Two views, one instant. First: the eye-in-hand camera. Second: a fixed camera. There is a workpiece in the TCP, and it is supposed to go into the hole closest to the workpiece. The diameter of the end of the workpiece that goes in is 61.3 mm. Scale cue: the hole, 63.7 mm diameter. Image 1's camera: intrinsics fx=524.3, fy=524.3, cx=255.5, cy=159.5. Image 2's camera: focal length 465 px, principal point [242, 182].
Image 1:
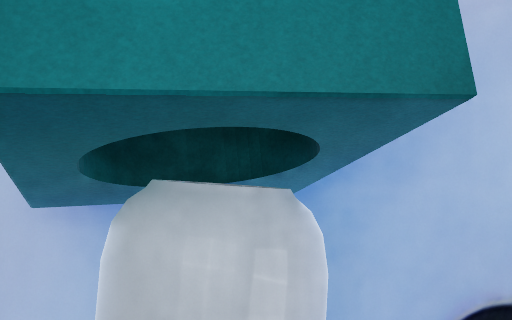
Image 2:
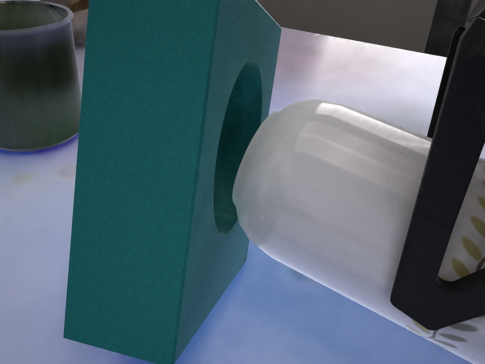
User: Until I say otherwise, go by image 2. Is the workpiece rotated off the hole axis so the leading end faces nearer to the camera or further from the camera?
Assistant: further

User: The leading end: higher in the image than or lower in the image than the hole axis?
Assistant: lower

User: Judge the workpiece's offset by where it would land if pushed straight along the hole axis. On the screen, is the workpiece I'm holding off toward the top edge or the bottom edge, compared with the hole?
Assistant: bottom

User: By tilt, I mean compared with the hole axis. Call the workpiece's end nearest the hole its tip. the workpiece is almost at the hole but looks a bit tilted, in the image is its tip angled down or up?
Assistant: its tip is angled up.

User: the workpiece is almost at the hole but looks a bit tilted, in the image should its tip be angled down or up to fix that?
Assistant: its tip should be angled down.

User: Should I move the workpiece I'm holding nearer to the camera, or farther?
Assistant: I should move it nearer.

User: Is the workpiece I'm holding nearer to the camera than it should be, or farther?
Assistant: It's farther than it should be.
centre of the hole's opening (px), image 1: [201, 163]
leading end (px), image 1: [221, 184]
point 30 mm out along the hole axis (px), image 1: [210, 276]
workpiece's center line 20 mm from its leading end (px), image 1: [216, 256]
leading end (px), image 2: [257, 158]
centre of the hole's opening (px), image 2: [241, 149]
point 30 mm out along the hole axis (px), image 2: [322, 163]
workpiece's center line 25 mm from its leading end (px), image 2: [317, 186]
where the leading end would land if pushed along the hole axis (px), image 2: [243, 156]
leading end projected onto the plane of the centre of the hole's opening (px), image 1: [220, 165]

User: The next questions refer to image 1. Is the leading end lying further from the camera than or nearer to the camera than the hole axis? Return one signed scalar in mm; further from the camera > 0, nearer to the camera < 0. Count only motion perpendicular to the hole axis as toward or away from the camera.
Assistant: 4.5

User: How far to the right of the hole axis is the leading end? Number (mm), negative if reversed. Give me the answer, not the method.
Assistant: 5.0

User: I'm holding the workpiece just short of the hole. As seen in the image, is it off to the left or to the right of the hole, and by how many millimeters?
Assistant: To the right, 5.0 mm
